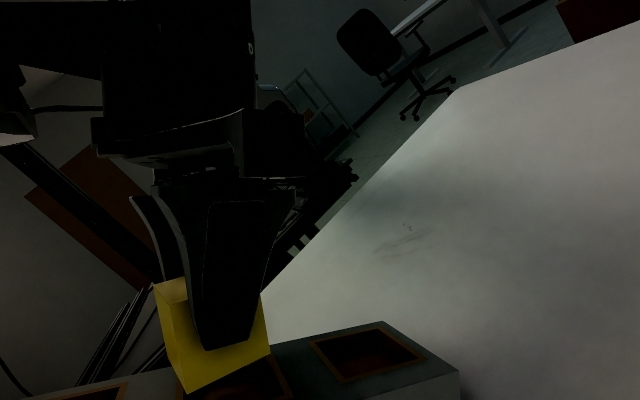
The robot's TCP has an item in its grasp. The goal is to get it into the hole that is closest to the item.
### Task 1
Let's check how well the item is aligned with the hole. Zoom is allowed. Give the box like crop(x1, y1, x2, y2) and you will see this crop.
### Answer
crop(130, 190, 340, 400)
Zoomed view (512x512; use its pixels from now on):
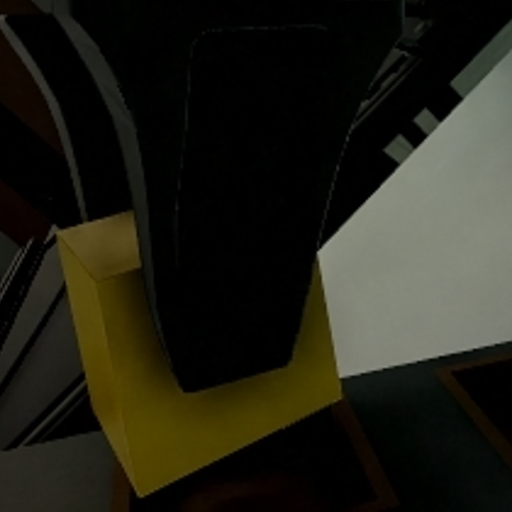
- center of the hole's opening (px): (246, 469)
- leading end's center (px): (214, 404)
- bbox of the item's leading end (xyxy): [92, 335, 343, 499]
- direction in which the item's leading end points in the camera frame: [0.14, 0.98, 0.11]
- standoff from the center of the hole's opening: 13.2 mm
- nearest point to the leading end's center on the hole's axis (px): (241, 406)
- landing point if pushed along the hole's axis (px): (218, 466)
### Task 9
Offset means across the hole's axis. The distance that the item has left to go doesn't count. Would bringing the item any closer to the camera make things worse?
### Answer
No
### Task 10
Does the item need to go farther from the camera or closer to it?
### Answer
Closer to the camera, by 3.4 mm.
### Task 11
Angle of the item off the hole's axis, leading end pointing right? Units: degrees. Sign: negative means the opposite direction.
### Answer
+6
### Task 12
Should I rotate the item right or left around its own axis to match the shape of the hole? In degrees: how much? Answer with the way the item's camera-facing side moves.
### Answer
left, 14°
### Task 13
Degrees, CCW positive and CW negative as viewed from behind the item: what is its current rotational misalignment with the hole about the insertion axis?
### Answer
14°
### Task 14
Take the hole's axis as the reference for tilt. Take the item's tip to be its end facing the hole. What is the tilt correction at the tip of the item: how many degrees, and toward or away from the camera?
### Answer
3° toward the camera
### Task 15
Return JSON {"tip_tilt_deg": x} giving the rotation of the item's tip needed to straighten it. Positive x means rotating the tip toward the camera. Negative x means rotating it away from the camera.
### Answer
{"tip_tilt_deg": 3}
